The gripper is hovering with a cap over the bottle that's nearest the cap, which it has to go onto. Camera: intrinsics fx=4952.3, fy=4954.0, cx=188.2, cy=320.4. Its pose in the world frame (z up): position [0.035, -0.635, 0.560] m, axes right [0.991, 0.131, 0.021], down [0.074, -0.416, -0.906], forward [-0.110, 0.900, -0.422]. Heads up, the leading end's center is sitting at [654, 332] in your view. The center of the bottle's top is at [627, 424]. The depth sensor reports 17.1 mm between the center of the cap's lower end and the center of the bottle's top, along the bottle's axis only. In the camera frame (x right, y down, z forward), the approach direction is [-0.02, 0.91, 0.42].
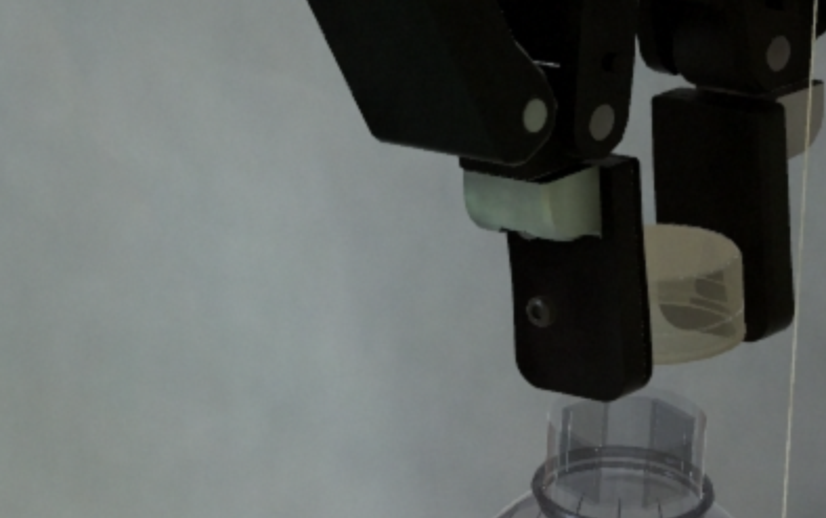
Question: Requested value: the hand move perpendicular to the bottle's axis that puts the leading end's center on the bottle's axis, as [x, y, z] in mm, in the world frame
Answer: [-3.4, 2.3, 0.0]
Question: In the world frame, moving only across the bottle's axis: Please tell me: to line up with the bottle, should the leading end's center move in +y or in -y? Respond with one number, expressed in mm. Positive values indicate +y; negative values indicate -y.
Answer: 2.3
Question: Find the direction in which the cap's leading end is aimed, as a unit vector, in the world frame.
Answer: [0.07, -0.07, -1.00]
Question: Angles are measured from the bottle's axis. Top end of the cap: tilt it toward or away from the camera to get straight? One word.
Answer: toward
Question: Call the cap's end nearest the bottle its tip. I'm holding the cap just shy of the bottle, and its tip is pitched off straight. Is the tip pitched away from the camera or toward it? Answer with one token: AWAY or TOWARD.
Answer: TOWARD
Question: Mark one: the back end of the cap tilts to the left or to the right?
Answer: left
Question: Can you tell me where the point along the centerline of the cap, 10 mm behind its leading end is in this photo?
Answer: [654, 271]
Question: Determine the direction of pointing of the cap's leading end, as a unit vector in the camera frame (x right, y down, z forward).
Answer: [0.04, 0.94, 0.35]
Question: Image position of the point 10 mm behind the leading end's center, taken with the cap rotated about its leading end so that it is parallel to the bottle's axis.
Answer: [658, 273]
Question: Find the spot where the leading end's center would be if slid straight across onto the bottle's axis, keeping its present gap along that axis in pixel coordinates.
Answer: [633, 324]
